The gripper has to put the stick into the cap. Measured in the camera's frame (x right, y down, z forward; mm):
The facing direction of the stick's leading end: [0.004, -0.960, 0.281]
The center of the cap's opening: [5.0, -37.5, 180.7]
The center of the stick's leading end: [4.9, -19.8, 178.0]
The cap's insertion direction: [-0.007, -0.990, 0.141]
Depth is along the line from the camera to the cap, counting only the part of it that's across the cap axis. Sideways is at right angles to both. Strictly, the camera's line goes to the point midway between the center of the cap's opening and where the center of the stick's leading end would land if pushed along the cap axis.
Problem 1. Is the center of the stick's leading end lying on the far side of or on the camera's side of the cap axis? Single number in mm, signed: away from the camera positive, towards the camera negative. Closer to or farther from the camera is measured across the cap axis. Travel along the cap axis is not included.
0
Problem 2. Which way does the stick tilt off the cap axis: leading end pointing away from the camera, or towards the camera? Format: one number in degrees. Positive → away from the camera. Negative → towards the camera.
8.2
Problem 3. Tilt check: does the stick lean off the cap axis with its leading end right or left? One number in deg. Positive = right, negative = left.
0.4
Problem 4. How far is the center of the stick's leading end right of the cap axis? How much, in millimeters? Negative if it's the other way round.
0
